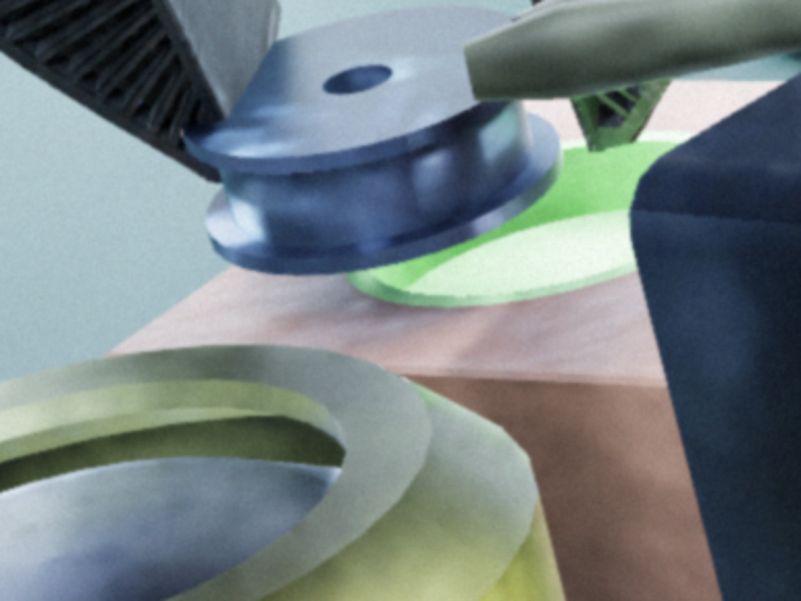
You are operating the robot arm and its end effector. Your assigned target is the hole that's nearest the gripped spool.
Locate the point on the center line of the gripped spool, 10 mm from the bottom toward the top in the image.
(366, 114)
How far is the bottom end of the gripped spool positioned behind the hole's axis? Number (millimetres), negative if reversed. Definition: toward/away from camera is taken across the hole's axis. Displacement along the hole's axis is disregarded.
-3
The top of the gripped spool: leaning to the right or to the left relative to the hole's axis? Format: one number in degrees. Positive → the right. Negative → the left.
0
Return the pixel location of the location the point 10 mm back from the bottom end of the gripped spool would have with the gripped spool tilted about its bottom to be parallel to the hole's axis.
(365, 113)
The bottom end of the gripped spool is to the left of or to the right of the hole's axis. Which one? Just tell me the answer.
Left
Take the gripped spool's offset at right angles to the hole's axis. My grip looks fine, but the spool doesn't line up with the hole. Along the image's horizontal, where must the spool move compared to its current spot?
To the right of it.
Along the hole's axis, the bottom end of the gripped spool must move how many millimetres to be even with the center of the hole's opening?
8 mm
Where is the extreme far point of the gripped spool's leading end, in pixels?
(373, 132)
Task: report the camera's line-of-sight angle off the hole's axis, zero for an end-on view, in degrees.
70 degrees
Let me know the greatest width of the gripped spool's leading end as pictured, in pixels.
361 px
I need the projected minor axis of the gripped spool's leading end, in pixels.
133 px
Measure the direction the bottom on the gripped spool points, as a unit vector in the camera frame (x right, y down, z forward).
[0.21, 0.89, 0.41]
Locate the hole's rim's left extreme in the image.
(366, 262)
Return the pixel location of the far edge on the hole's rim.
(534, 155)
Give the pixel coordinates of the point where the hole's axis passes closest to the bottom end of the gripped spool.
(535, 148)
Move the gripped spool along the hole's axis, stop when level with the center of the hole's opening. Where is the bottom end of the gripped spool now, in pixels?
(404, 264)
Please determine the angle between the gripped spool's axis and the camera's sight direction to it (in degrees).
68 degrees
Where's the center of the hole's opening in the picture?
(552, 216)
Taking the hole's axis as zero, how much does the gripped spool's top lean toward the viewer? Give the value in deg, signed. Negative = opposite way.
2
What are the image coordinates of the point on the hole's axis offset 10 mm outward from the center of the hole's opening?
(532, 135)
